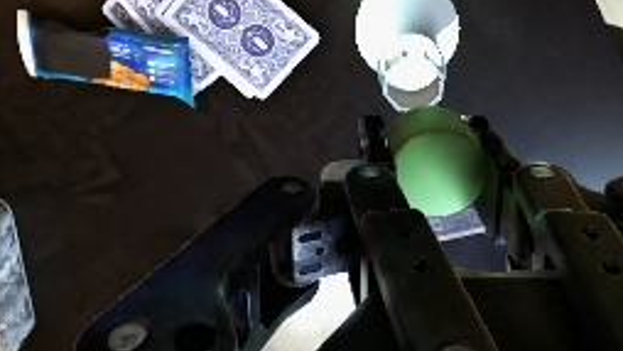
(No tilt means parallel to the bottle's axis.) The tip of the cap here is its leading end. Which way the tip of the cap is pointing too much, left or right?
It points too much to the left.
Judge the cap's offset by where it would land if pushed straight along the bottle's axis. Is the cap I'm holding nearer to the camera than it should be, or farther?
It's farther than it should be.
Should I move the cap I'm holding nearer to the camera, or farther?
I should move it nearer.
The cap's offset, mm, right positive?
2 mm
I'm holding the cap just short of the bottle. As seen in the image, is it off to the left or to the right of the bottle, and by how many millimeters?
To the right, 2 mm
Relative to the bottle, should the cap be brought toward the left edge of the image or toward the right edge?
It should be brought toward the left edge.
